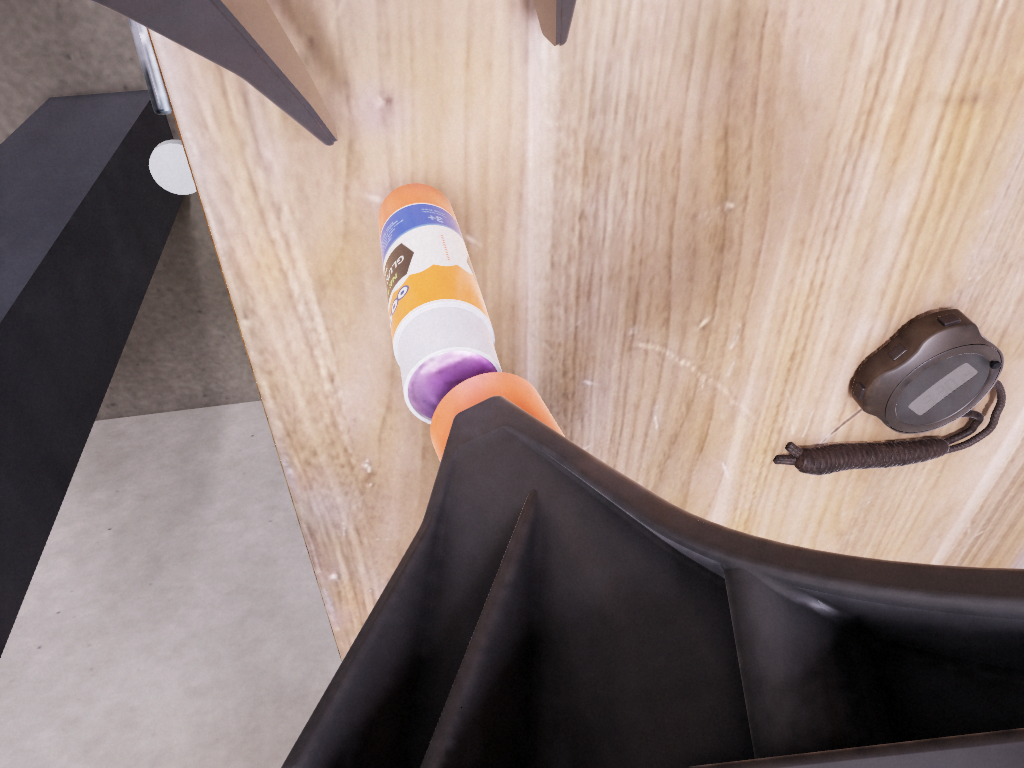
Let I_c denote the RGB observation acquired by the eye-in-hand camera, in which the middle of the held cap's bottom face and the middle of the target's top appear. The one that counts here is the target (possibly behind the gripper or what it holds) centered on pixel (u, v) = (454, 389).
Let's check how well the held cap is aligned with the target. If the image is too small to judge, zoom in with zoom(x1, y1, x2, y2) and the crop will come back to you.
zoom(360, 310, 630, 580)
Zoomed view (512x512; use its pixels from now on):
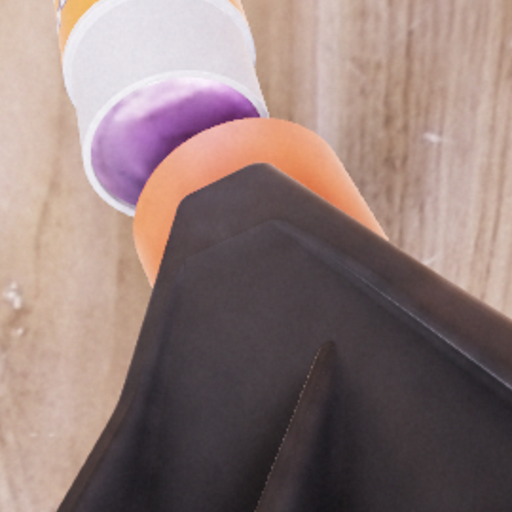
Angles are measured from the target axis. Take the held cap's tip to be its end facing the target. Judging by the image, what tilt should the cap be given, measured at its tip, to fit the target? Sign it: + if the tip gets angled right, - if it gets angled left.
7°
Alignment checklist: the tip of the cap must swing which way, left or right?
right
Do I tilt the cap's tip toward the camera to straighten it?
Yes.
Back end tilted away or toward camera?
toward
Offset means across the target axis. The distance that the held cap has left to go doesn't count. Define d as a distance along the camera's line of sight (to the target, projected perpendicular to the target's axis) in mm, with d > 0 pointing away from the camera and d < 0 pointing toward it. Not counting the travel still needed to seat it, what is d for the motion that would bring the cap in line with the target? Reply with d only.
-2
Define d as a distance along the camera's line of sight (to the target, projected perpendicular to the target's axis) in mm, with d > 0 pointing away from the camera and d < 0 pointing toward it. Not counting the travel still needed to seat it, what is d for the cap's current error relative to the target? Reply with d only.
2
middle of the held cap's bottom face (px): (241, 212)
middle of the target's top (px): (179, 150)
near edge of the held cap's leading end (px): (219, 123)
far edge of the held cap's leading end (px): (261, 293)
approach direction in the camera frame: [-0.20, -0.61, 0.77]
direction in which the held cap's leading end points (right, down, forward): [-0.31, -0.51, 0.80]
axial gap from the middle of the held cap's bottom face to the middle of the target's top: 12 mm
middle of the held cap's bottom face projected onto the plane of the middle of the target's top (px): (225, 152)
